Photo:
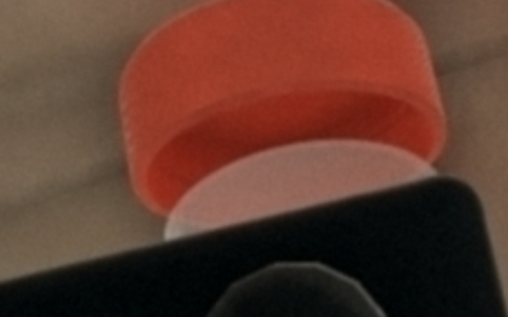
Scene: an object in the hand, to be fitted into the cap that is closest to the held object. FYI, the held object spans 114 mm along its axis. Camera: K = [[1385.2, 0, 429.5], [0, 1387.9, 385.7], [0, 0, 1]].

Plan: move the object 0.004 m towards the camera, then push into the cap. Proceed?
Not yet. That move goes the wrong way. Tilt the object's tail end 7° away from the camera, pivoting on its leading end. Shift the object 0.004 m away from the camera. Then push it straight in.

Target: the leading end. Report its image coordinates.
(307, 222)

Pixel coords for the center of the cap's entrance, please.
(292, 163)

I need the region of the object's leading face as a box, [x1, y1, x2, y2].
[165, 140, 444, 291]

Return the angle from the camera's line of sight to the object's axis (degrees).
60°

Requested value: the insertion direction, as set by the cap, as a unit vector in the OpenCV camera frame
[-0.21, -0.94, 0.27]

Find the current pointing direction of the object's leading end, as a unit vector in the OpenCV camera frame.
[-0.21, -0.90, 0.38]

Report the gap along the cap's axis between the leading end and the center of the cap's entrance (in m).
0.009 m

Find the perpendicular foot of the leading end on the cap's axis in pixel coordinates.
(306, 236)

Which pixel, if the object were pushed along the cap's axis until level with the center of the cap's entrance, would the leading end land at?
(292, 147)
